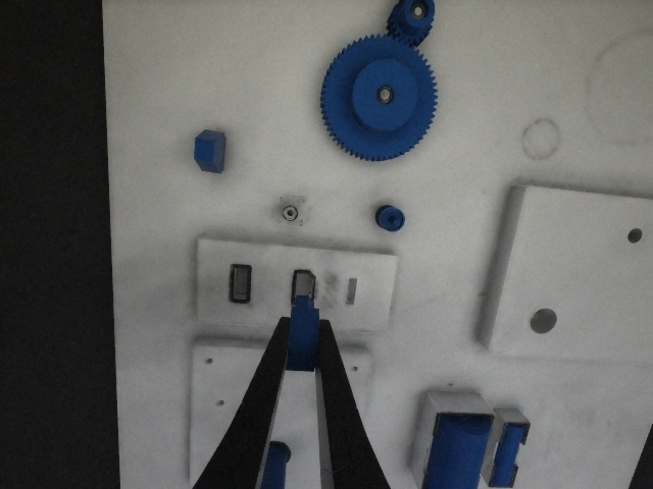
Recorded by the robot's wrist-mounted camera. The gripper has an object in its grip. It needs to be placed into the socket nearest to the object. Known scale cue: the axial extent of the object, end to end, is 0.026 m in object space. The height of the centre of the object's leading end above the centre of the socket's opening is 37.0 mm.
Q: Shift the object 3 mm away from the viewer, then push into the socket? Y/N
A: No. Tilt the object's tail end 15.5 degrees toward the viewer, pivoting on its leading end. Then make that move, and push it straight in.

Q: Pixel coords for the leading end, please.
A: (304, 310)

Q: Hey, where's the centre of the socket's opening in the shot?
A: (304, 288)

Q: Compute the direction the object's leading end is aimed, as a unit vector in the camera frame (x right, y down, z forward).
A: [-0.03, -0.47, 0.88]

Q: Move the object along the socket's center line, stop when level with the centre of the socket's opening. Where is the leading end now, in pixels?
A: (304, 284)

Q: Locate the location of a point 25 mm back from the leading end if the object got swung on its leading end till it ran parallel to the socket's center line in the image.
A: (304, 336)

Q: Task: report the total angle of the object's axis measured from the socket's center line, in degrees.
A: 15.6 degrees
